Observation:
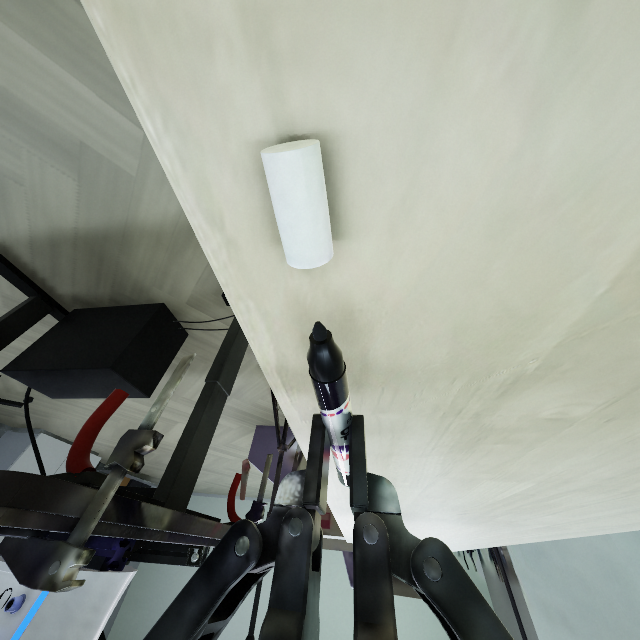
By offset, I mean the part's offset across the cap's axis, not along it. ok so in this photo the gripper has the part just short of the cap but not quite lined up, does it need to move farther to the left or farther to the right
farther to the right
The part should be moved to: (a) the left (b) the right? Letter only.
b
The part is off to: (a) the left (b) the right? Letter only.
a
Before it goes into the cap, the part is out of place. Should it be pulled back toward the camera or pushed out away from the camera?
Pushed out
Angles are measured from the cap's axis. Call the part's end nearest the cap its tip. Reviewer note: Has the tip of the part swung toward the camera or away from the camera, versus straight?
The tip has swung 5° away from the camera.
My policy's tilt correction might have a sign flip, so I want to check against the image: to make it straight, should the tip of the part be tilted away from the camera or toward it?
The tip should be tilted toward the camera.
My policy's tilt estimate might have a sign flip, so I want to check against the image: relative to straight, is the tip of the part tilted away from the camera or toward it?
The tip is tilted away from the camera.
